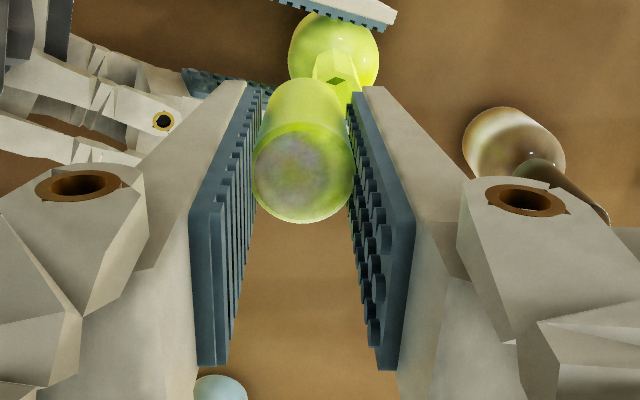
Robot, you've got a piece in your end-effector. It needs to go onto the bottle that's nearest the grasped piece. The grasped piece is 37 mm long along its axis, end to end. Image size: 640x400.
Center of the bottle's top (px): [336, 96]
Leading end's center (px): [304, 114]
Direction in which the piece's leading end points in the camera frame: [-0.02, -0.42, 0.91]
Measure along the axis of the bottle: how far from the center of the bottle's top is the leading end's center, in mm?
Unclear from nearly end-on: probably 10 to 25 mm. A look from the side would help.
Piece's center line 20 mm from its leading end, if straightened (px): [301, 144]
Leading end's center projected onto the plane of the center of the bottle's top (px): [305, 95]
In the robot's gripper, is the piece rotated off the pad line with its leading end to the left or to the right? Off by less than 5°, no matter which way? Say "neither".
neither
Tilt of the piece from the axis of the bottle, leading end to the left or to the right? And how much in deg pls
1° left
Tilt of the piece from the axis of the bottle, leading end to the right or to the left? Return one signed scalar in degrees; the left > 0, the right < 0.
1
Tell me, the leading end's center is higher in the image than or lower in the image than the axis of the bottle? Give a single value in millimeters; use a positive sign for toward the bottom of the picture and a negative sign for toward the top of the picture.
-0.3
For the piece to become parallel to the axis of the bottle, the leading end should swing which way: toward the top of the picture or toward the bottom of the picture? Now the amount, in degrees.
1° up
